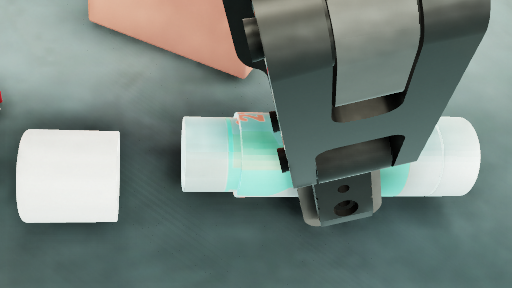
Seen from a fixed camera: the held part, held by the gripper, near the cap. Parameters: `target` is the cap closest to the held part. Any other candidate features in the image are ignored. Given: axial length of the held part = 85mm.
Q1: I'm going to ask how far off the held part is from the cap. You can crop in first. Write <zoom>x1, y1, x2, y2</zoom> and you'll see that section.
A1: <zoom>70, 78, 280, 288</zoom>
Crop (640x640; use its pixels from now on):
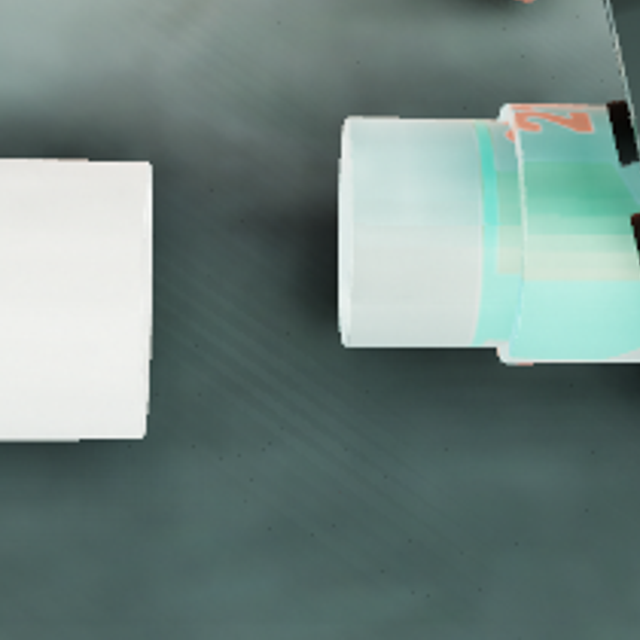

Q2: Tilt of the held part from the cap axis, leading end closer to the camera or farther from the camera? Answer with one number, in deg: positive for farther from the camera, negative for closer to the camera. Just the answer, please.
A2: 2

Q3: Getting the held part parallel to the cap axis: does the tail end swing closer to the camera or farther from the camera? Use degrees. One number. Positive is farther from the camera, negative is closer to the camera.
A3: 2

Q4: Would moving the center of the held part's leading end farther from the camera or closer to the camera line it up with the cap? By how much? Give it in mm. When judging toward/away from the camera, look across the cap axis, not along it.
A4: Unclear from this view: somewhere between 7.0 mm closer and 21.0 mm farther. I'd look again from closer, or from another side.
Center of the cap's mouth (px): [147, 299]
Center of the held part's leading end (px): [343, 231]
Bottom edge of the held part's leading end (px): [342, 346]
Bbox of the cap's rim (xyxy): [141, 179, 151, 421]
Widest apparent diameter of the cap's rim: 242 px
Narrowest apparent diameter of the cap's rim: 9 px
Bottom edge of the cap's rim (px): [144, 423]
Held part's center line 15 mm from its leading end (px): [503, 233]
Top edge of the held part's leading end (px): [345, 117]
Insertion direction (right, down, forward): [-0.98, -0.02, -0.21]
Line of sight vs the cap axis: 88°
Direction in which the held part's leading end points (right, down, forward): [-0.98, -0.01, -0.18]
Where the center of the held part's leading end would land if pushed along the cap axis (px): [149, 228]
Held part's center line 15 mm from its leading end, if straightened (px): [502, 234]
